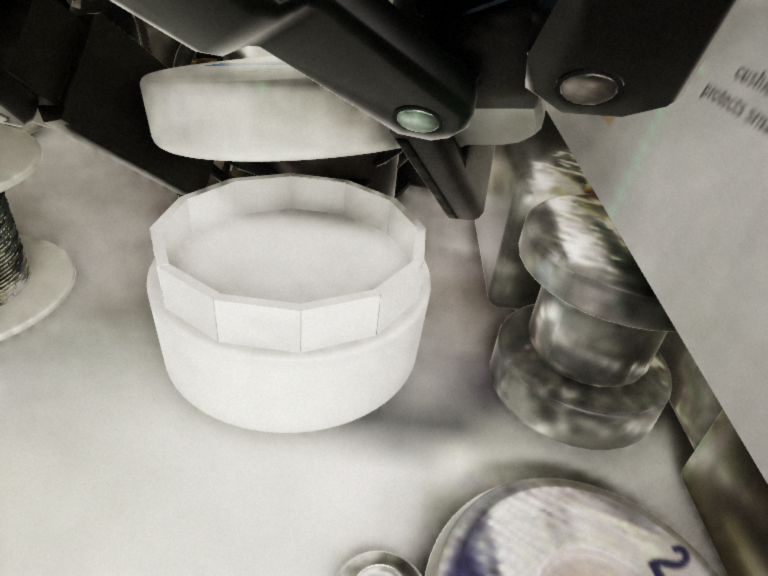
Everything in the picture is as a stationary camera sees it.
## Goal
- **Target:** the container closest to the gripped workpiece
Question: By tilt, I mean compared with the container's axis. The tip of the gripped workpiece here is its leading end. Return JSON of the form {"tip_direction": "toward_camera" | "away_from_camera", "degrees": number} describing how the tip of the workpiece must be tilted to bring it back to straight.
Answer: {"tip_direction": "away_from_camera", "degrees": 8.9}
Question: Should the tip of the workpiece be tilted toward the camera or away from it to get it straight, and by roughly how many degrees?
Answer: Away from the camera, 8.9°
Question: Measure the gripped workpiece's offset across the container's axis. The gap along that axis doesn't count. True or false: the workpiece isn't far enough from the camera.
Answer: False
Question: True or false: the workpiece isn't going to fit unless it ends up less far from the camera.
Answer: True
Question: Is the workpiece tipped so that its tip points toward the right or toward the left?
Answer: Its tip points toward the right.
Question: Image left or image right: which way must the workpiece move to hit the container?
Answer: Image left
